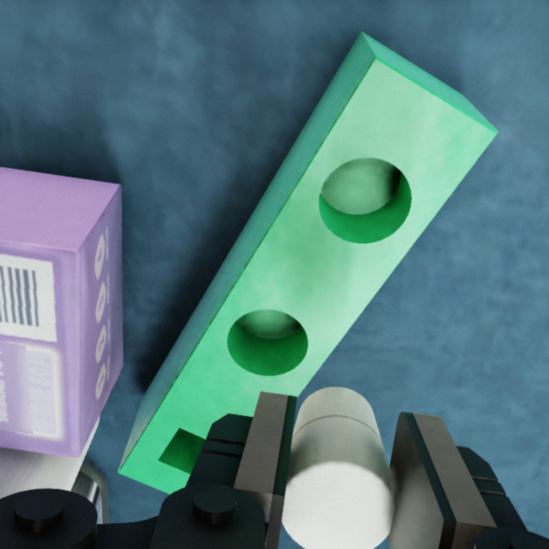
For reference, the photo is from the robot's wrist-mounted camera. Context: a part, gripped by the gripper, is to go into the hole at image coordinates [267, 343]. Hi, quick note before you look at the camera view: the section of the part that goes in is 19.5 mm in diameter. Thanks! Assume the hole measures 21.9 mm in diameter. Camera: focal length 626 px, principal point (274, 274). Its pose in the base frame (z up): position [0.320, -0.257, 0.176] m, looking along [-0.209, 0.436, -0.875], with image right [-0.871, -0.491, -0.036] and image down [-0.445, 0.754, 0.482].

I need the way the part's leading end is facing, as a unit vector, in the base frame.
[-0.13, 0.13, -0.98]

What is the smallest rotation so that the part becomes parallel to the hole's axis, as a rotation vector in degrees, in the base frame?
[-7, -8, 0]

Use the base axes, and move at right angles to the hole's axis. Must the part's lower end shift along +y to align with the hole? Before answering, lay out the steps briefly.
Move right ≈ -16.6 mm, along [-0.86, -0.50, 0.00]
Move farther from the camera ≈ 3.9 mm, along [-0.50, 0.86, 0.00]
y: -16.6 × -0.5 + 3.9 × 0.86 = 11.7 mm
So: Yes

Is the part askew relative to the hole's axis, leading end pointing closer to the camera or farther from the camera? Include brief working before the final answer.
If it were straight, the part would be seen about 42° from end-on
It's seen about 32° from end-on
Its tail end leans 42 - 32 = 10° closer to the camera, so its leading end points farther from the camera
So: Farther

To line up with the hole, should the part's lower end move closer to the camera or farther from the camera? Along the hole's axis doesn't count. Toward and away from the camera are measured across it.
Farther

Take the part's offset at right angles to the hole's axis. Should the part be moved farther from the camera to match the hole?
Yes

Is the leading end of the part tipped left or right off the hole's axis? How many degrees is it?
Right, 3°

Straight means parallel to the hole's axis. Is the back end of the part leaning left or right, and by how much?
Left, 3°
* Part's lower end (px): (335, 419)
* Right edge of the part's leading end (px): (374, 421)
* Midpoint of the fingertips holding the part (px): (342, 470)
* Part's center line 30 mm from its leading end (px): (337, 512)
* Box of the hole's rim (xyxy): [227, 309, 308, 375]
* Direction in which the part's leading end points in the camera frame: [0.09, -0.32, 0.94]

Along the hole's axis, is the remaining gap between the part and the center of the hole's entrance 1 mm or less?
No
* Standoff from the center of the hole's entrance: 34.1 mm
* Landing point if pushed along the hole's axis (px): (329, 332)
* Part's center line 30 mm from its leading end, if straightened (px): (344, 535)
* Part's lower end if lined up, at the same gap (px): (260, 432)
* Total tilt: 11°
